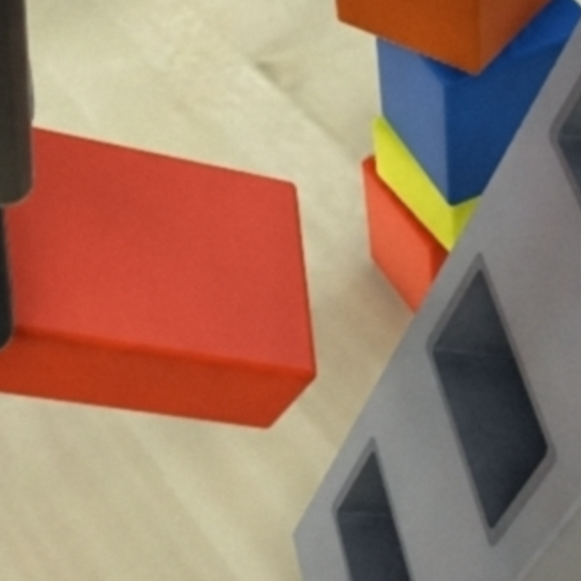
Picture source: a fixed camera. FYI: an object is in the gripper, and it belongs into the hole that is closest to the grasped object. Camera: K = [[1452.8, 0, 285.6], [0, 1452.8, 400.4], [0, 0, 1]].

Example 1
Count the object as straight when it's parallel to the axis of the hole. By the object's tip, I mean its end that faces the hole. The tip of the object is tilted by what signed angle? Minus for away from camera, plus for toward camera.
-2.8°
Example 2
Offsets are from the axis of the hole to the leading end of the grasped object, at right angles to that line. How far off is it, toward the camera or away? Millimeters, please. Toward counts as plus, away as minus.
-5.4 mm
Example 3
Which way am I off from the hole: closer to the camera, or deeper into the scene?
Deeper into the scene.
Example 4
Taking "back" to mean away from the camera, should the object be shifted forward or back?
forward
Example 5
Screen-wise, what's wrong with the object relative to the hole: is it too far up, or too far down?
It's too far up on the screen.
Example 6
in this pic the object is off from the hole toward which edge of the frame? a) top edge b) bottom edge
a
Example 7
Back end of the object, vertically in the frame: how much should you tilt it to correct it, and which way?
3.4°, down
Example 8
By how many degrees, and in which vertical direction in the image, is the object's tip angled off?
3.4° down
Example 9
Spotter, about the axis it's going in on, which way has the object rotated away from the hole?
Clockwise
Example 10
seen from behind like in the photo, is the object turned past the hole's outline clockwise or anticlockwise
clockwise
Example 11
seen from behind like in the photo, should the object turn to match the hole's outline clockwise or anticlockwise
anticlockwise
